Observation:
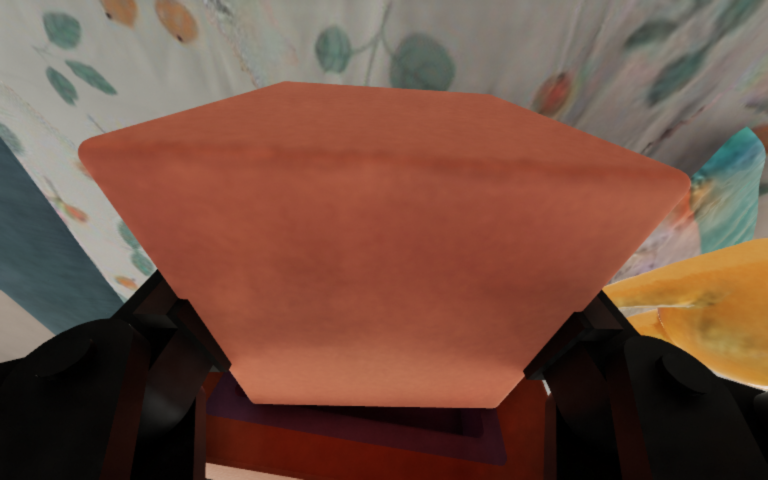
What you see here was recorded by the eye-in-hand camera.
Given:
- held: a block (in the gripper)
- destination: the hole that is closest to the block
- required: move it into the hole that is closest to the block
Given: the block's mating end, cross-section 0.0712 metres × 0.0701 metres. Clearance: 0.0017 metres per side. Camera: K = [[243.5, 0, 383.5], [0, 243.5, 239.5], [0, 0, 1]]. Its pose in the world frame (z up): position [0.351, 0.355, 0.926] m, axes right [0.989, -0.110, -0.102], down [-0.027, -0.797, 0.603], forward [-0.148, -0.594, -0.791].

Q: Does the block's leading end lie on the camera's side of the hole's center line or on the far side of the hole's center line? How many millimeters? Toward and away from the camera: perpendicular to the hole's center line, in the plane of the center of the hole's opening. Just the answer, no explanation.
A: 0.1 mm to the camera's side
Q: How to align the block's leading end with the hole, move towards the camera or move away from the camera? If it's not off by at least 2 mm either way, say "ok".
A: ok
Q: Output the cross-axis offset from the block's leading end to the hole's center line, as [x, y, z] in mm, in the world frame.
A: [-0.8, 0.2, -0.1]
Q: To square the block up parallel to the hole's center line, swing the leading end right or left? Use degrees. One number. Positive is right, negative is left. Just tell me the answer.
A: -5
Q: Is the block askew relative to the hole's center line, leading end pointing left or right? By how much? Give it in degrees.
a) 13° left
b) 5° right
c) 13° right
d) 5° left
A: b
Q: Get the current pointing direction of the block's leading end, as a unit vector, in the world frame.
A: [-0.17, -0.99, 0.00]
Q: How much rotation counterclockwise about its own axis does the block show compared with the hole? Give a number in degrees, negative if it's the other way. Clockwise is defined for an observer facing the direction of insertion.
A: 6
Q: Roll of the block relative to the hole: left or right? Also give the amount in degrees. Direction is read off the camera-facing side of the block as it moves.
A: 6° right
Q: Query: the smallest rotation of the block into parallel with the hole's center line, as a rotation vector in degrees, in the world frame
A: [0, 0, -5]
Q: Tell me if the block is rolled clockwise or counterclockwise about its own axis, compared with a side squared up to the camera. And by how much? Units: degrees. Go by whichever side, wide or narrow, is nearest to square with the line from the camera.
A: 2° counterclockwise
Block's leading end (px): (378, 307)
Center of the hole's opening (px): (375, 311)
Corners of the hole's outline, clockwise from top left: (314, 240), (454, 265), (485, 440), (230, 395)
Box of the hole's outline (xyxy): [230, 240, 485, 440]
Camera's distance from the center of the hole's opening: 10.4 cm
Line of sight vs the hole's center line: 36°
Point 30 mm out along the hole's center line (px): (386, 257)
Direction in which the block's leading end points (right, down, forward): [-0.05, 0.79, 0.61]
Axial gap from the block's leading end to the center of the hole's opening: 3.2 mm
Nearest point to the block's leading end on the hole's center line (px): (376, 306)
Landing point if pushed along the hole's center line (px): (377, 312)
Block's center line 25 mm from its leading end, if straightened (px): (387, 262)
